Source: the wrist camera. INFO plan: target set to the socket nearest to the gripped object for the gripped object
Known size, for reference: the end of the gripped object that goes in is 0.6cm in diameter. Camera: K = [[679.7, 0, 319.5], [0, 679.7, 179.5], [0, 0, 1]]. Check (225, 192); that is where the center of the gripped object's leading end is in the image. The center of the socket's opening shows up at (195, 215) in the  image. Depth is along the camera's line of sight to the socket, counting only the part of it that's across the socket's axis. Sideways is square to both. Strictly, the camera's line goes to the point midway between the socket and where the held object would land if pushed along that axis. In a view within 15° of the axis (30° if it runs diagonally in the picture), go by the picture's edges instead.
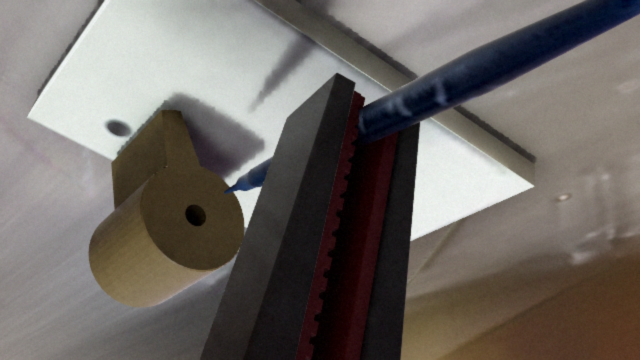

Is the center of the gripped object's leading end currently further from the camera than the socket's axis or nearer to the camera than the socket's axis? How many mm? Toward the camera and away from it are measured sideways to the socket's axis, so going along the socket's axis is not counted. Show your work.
Leading end at (225, 192), socket at (195, 215)
Gap along the axis ≈ 10.8 mm
Pushed straight in, it lands at (209, 204)
Its miss has a component of 17.2 px further from the camera
Scale that way ≈ 2.49 px/mm
Offset = 17.2 / 2.49 = 6.9 mm
So: 6.9 mm further
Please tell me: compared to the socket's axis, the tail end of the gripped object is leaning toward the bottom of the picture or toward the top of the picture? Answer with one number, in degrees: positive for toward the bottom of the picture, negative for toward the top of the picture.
4
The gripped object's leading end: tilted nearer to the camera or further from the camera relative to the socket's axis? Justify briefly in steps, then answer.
If it were straight, the gripped object would be seen about 38° from end-on
It's seen about 22° from end-on
Its tail end leans 38 - 22 = 16° nearer to the camera, so its leading end points further from the camera
So: Further
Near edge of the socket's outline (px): (187, 221)
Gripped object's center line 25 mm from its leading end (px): (254, 178)
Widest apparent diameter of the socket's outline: 23 px
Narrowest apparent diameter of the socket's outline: 19 px
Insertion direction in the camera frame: [-0.60, 0.39, 0.70]
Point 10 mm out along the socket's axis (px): (210, 204)
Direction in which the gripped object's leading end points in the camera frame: [-0.46, 0.18, 0.87]
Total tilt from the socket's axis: 18°
